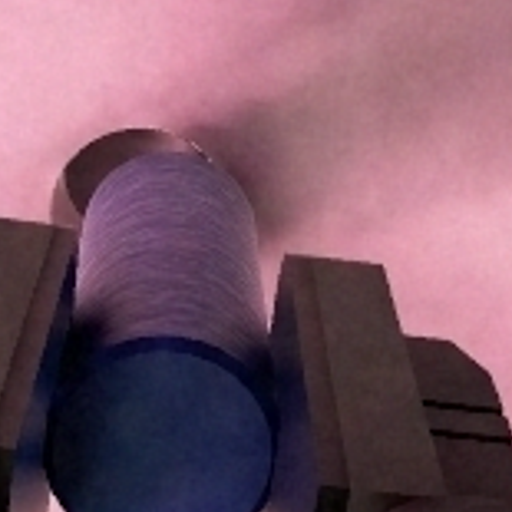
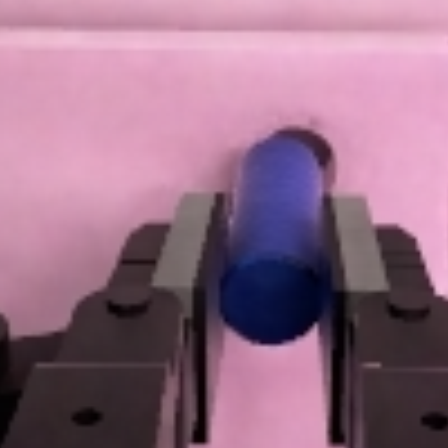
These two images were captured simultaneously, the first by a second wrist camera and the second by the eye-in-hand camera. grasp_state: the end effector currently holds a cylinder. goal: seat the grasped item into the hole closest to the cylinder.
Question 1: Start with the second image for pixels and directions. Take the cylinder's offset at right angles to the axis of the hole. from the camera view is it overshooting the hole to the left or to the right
to the left
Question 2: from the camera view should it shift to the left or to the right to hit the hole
to the right
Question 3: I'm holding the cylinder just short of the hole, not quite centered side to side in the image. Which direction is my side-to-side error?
Leftward.
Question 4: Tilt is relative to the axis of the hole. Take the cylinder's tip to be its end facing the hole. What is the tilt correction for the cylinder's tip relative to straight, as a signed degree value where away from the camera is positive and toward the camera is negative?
+2°
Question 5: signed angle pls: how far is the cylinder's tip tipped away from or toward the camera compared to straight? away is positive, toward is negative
-2°
